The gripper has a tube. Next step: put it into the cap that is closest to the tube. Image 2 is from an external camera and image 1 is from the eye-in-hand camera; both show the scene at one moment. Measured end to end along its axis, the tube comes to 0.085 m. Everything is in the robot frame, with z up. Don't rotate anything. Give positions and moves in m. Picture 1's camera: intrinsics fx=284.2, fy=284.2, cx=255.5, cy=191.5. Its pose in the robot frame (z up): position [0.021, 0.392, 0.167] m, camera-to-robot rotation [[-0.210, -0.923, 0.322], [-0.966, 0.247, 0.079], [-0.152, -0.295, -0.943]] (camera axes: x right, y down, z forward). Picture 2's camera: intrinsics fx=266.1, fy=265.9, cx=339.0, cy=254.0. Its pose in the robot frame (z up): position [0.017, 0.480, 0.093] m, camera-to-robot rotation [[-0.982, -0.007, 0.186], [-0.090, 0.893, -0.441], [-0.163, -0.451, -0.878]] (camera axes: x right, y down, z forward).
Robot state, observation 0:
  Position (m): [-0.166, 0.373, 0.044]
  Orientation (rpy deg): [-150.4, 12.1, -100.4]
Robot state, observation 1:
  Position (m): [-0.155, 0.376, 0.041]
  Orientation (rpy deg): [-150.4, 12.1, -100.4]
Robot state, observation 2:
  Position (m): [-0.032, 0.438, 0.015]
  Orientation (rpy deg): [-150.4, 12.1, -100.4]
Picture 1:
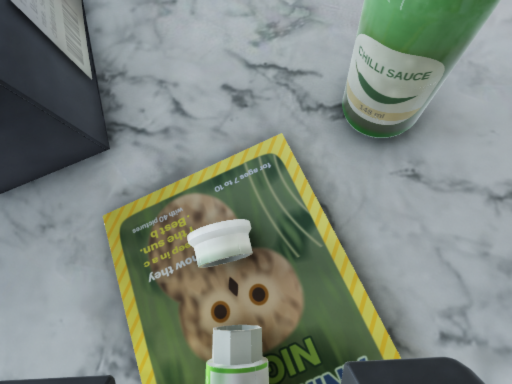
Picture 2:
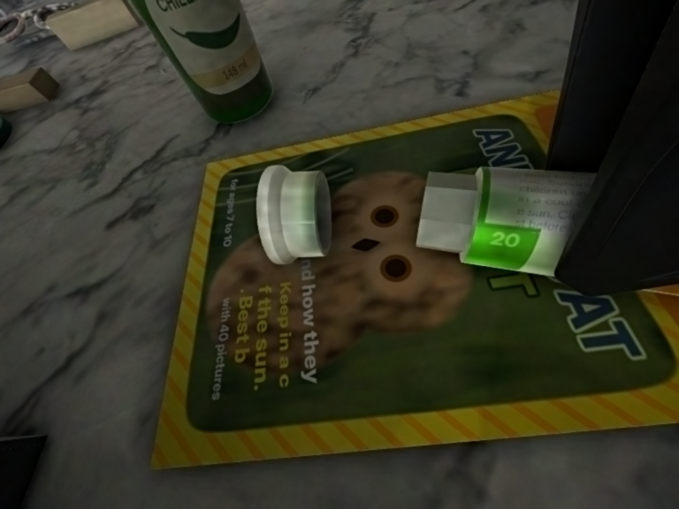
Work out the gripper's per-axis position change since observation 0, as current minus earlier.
[0.134, 0.065, -0.029]

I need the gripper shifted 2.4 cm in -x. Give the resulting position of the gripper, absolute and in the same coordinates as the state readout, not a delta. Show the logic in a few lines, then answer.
Now at [-0.032, 0.438, 0.015]
Move by [-0.024, 0.000, 0.000]
x: -0.032 - 0.024 = -0.056
y: 0.438 + 0.000 = 0.438
z: 0.015 + 0.000 = 0.015
=> [-0.056, 0.438, 0.015]
